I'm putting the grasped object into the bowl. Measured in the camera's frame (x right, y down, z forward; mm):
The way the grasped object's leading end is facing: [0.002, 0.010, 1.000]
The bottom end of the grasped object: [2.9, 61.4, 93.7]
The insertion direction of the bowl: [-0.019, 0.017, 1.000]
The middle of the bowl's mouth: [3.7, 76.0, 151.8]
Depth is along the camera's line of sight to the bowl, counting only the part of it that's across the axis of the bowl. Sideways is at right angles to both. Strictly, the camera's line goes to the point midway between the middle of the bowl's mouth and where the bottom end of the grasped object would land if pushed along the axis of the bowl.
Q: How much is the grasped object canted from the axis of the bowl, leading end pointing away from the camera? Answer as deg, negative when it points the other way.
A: 0
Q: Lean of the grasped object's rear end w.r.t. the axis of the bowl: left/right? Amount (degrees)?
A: Left, 1°
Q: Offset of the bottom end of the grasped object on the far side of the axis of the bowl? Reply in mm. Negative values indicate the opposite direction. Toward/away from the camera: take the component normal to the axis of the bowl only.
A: -13.8
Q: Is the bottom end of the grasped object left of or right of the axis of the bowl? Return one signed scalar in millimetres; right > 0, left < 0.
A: -0.8
